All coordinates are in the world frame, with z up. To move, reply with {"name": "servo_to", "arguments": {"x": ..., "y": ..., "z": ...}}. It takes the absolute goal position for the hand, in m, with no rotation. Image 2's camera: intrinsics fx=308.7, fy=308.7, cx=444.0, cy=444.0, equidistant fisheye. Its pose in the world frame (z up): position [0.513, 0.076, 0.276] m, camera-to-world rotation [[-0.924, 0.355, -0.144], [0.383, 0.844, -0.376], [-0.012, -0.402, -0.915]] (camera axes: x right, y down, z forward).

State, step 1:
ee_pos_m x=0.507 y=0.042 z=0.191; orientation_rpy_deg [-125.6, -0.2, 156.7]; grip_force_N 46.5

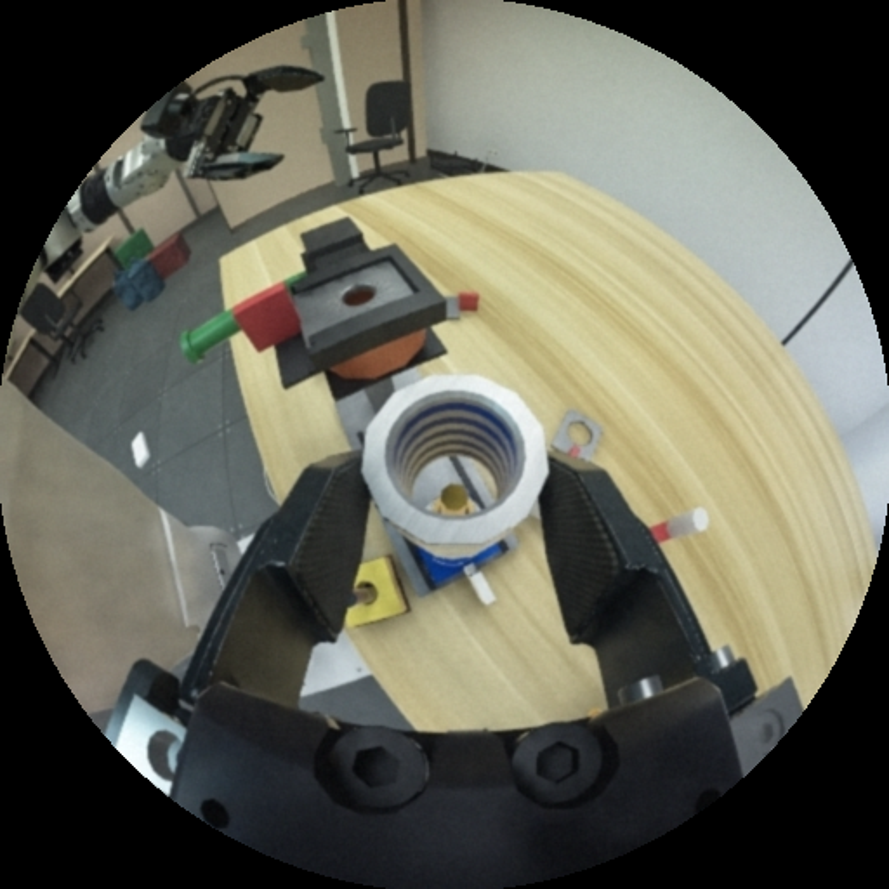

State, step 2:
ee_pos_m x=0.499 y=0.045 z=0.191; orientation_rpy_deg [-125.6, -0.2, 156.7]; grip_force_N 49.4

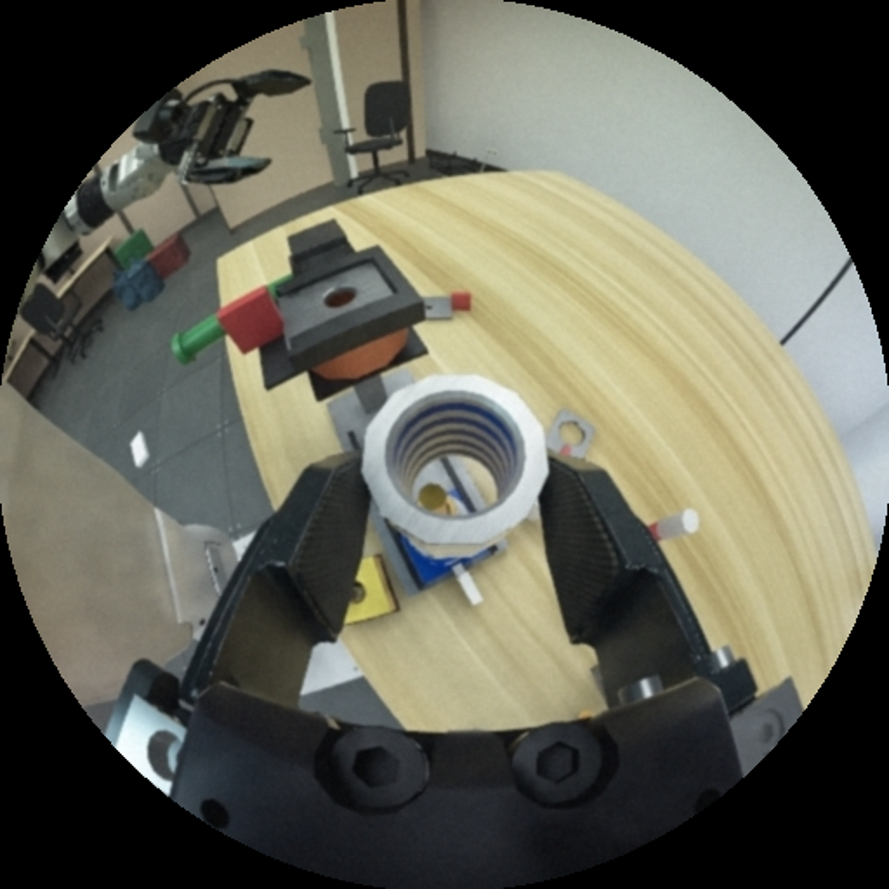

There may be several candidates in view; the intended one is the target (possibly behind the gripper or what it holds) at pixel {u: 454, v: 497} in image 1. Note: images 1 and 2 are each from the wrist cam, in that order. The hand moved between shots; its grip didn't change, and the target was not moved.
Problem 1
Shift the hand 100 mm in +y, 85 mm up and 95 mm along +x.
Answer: {"name": "servo_to", "arguments": {"x": 0.594, "y": 0.145, "z": 0.276}}

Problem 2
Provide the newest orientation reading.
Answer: [-125.6, -0.2, 156.7]
